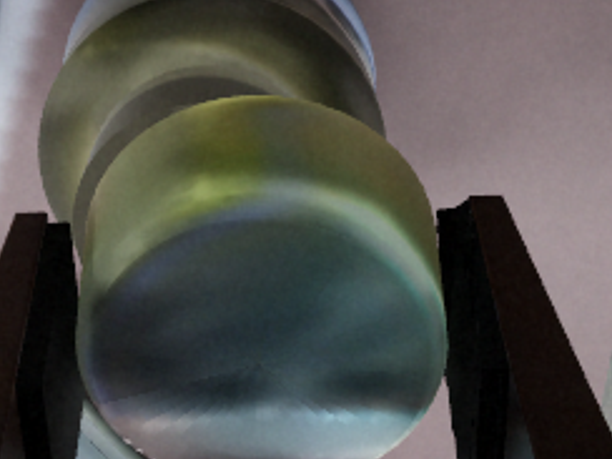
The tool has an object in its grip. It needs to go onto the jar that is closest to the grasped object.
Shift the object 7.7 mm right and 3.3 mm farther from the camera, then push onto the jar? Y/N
No. That move goes the wrong way. Swing the object's back end 14° closer to the camera, pivoting on its leading end. Shift the object 7.7 mm left and 3.3 mm farther from the camera. Then push it straight on.
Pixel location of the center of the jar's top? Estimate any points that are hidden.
[204, 229]
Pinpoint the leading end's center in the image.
[259, 252]
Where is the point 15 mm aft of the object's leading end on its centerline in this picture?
[260, 322]
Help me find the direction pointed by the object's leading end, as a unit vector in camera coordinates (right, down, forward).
[0.07, -0.62, 0.78]
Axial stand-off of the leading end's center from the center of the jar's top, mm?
15.8 mm
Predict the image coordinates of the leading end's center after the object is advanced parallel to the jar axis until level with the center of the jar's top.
[258, 209]
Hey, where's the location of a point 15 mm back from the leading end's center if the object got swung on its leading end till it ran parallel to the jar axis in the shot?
[259, 298]
